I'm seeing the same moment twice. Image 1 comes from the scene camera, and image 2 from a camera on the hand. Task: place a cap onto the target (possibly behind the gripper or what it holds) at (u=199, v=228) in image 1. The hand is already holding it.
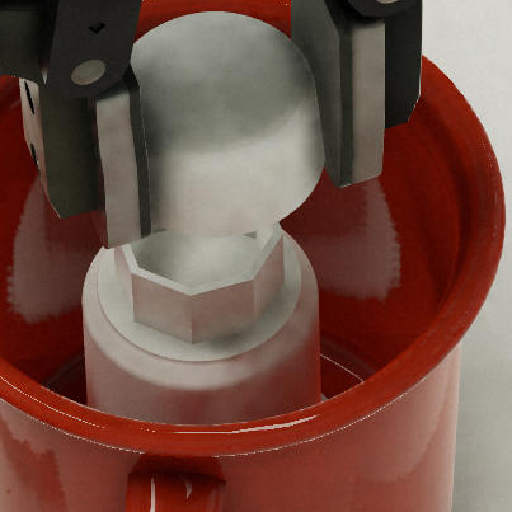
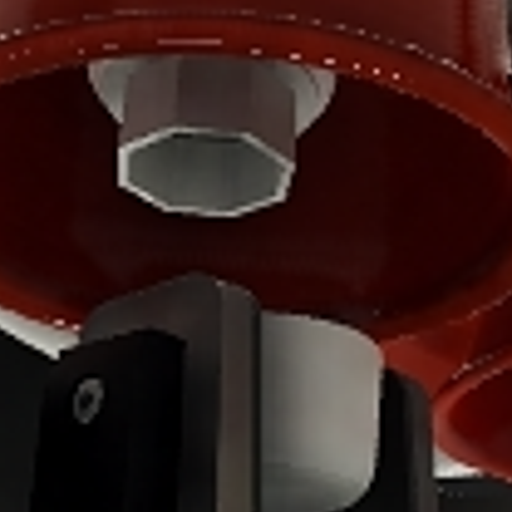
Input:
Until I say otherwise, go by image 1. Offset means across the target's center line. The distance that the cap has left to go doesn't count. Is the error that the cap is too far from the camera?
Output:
No
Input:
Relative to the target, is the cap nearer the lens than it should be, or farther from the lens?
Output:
Nearer
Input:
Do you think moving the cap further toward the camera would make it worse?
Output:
Yes
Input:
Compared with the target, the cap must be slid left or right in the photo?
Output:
Left
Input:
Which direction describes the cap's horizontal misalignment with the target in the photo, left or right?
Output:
Right
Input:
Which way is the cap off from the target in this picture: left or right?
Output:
right
